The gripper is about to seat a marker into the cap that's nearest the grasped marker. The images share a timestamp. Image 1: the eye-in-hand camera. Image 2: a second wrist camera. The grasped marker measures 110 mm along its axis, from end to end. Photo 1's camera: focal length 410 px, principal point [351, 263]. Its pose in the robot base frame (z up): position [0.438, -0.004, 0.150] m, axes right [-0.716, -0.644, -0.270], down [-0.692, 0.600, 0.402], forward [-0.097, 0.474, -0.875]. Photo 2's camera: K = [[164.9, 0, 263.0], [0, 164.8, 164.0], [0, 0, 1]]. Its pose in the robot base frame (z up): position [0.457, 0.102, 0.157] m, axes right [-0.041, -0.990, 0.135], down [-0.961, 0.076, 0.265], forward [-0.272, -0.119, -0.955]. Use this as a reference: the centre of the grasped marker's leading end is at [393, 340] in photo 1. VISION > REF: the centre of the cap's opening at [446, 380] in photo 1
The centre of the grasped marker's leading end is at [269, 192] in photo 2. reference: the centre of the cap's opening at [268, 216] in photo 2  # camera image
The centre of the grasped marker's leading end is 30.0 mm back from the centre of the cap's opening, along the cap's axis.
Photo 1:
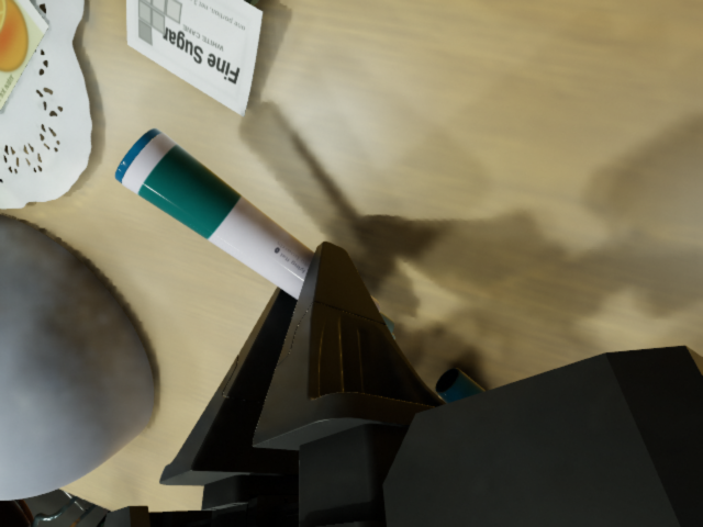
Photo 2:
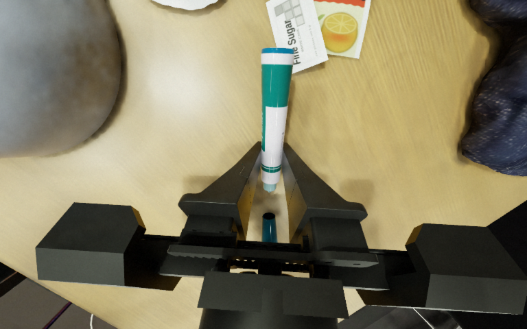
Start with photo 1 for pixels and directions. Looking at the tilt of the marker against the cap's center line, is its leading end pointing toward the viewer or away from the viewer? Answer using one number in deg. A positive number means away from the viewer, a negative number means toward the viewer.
14
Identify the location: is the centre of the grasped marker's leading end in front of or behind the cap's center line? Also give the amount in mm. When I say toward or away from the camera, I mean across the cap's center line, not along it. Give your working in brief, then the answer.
Photo 1: leading end at [393, 340], cap at [446, 380]
Photo 2: leading end at [269, 192], cap at [268, 216]
Let g be the gap along the axis, d the offset away from photo 1's camera, and s the offset downward in photo 1
s ≈ 3.0 mm
In photo 1 it looks 24.4 mm out along the axis: 0.9 g + 0.44 d = 24.4
In photo 2 it looks 1.4 mm across the axis (right is positive): -0.64 d - 0.77 s = 1.4
Solving: g = 29.9 mm, d = -5.8 mm
=> in front, 5.8 mm
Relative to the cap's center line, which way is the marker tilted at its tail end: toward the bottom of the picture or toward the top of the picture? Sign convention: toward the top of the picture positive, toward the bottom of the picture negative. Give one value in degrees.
-6
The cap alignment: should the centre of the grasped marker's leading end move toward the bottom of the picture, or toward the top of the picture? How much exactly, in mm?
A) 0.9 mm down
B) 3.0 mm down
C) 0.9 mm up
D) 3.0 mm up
D
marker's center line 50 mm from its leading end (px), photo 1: [293, 267]
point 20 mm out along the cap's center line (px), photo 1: [413, 348]
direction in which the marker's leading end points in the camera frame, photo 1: [0.74, 0.58, 0.34]
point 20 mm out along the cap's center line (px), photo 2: [268, 198]
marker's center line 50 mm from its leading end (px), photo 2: [272, 142]
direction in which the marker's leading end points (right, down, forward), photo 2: [-0.03, 0.86, 0.52]
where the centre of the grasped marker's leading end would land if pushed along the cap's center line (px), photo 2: [270, 219]
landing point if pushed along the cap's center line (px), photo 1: [446, 390]
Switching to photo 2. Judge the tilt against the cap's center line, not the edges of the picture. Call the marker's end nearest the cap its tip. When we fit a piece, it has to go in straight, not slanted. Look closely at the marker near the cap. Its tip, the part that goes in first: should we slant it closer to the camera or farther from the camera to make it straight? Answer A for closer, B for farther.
A
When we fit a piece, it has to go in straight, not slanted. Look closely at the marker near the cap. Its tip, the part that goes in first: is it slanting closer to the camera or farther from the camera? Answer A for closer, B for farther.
B
